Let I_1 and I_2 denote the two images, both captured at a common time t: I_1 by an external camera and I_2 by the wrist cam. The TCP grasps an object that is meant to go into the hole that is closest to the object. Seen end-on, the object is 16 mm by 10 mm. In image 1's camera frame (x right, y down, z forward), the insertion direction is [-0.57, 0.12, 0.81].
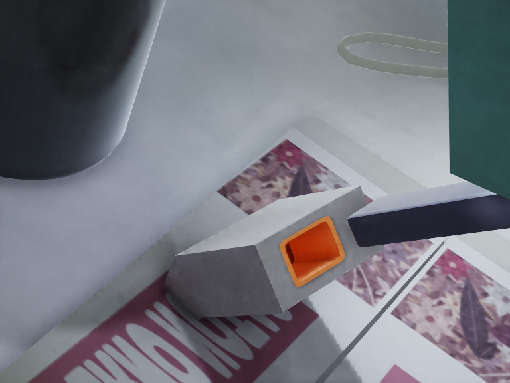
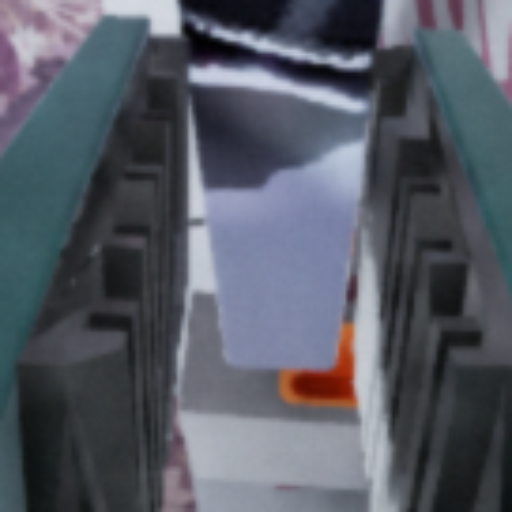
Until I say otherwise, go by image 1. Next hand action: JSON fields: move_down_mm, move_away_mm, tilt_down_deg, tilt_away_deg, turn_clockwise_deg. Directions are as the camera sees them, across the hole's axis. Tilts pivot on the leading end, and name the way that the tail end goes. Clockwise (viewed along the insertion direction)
{"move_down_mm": 6.2, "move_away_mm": -9.4, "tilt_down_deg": 0, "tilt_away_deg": -1, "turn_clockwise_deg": 2}
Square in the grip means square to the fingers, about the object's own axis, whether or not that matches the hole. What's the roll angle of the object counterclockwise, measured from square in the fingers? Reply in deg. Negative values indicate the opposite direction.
-1.6
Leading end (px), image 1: (369, 222)
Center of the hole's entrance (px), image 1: (312, 251)
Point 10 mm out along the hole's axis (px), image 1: (334, 248)
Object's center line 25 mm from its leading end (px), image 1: (430, 212)
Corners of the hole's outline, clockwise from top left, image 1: (283, 244), (326, 219), (341, 257), (298, 283)
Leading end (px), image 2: (281, 339)
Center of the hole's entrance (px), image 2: (348, 364)
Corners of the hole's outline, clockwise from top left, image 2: (295, 325), (405, 333), (403, 403), (289, 396)
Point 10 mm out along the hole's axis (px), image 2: (353, 341)
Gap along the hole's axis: 16.1 mm
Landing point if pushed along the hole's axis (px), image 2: (280, 376)
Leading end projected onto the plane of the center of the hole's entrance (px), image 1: (334, 227)
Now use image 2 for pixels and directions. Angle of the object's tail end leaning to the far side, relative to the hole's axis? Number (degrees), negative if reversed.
-0.3
